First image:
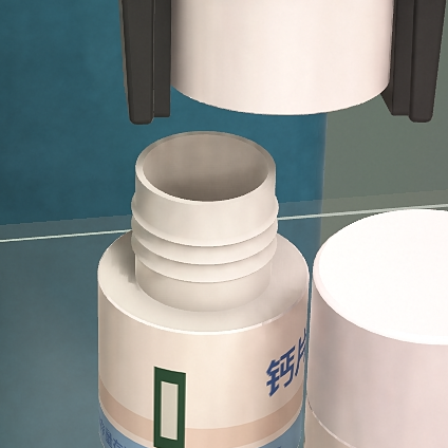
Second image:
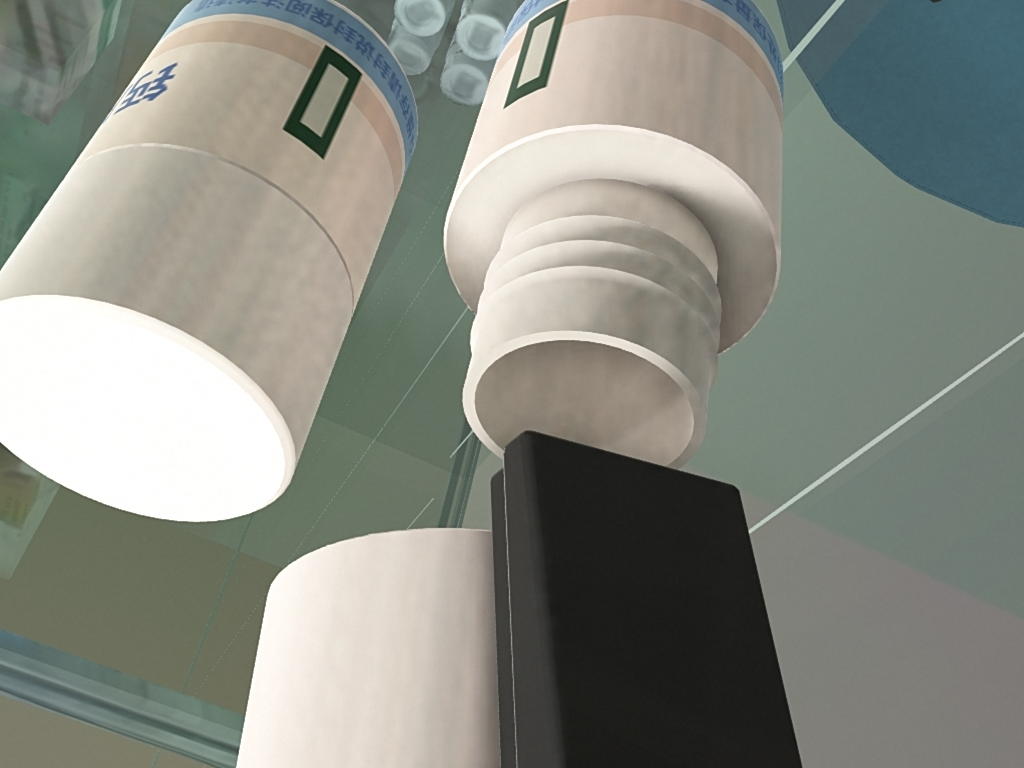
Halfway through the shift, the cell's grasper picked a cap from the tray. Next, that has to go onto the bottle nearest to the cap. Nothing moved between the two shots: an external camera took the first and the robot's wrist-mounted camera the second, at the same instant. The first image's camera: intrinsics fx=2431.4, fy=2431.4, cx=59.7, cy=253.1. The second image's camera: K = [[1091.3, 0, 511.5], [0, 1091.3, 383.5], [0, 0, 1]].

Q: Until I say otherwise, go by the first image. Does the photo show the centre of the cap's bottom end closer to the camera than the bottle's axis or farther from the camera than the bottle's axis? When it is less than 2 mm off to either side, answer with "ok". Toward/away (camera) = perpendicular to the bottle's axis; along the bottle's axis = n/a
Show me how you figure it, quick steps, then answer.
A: The first image: leading end at x=276, y=74, bottle at x=205, y=167
The second image: leading end at x=469, y=619, bottle at x=582, y=416
Let g be the gap along the axis, d the offset away from the first image's camera, and s the offset to the right in the first image
s ≈ 12.4 mm
In the first image it looks 16.9 mm out along the axis: 0.85 g + 0.53 d - 0.01 s = 16.9
In the second image it looks -7.9 mm across the axis (right is positive): 0.82 d - 0.57 s = -7.9
Solving: g = 20.7 mm, d = -1.0 mm
Answer: ok

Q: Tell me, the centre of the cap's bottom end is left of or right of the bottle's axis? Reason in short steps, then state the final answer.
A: Leading end at x=276, y=74, bottle at x=205, y=167
Gap along the axis ≈ 20.7 mm
Pushed straight on, it lands at x=272, y=172
Its miss has a component of 67.3 px right
Scale that way ≈ 5.42 px/mm
Offset = 67.3 / 5.42 = 12.4 mm
Answer: right

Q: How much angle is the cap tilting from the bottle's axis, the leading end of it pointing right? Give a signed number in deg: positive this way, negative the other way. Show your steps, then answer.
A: Leading end at x=276, y=74
10 mm back along its center line: x=278, y=22
If it were straight, that would be at x=278, y=25
The difference has a component of 0.0 px left
At about 5.64 px/mm, that's 0.0 / 5.64 = 0.0 mm
Its tail end leans asin(0.0 / 10) = 0° that way
Answer: 0

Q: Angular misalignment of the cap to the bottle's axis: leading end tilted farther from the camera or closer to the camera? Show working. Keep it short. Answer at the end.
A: Leading end at x=276, y=74
10 mm back along its center line: x=278, y=22
If it were straight, that would be at x=278, y=25
The difference has a component of 4.4 px farther from the camera
At about 2.71 px/mm, that's 4.4 / 2.71 = 1.6 mm
Its tail end leans asin(1.6 / 10) = 9° that way, so its leading end points closer to the camera
Answer: closer

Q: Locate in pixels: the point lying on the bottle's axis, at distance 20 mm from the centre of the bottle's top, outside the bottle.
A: x=207, y=73

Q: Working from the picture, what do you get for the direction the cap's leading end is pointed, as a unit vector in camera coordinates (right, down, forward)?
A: [0.00, 0.91, 0.42]

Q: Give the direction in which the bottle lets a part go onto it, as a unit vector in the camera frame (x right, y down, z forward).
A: [0.01, 0.83, 0.56]

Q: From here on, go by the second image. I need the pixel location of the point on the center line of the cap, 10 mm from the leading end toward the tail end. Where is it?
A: x=462, y=717

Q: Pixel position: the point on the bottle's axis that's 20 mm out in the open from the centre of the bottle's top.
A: x=555, y=578

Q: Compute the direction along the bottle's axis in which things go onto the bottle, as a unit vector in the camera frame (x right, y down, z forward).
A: [0.17, -0.75, 0.64]

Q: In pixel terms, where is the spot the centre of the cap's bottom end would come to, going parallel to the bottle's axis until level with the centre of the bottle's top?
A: x=504, y=457

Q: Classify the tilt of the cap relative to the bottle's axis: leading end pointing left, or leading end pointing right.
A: left

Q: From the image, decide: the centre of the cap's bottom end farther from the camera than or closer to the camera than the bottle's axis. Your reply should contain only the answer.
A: farther
